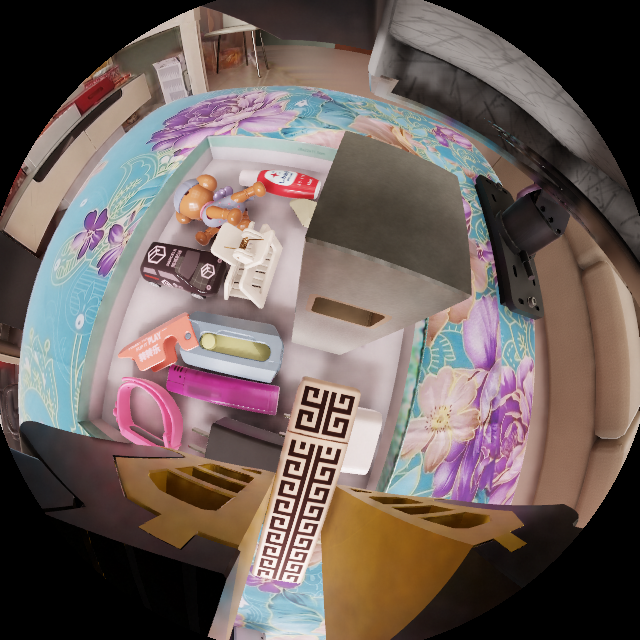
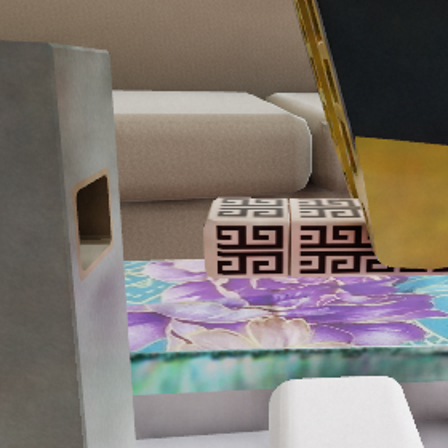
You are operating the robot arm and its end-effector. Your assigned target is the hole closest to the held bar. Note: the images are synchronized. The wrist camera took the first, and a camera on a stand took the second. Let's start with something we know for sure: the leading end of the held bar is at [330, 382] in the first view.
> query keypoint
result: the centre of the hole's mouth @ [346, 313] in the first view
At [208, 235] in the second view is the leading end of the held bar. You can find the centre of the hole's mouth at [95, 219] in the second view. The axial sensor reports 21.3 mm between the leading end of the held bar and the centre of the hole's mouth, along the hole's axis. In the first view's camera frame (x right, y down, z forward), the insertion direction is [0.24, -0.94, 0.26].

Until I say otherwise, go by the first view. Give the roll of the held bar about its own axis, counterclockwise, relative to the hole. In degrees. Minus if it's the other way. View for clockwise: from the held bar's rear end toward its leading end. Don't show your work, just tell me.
3
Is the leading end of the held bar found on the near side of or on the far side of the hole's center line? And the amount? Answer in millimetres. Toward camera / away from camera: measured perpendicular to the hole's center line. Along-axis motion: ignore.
far side, 4 mm
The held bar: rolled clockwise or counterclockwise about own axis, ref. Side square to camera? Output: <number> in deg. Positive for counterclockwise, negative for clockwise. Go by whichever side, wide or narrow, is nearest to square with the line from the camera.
-8
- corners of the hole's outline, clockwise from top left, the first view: [316, 296], [387, 316], [369, 327], [310, 311]
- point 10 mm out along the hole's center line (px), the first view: [339, 344]
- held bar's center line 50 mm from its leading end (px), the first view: [293, 518]
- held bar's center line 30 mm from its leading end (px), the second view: [351, 235]
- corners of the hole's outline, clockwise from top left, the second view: [75, 192], [107, 173], [112, 242], [82, 273]
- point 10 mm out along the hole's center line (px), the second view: [148, 219]
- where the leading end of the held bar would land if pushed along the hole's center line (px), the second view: [98, 237]
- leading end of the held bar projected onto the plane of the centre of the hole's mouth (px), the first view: [345, 317]
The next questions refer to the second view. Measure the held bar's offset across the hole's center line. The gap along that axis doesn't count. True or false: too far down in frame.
True
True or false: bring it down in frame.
False
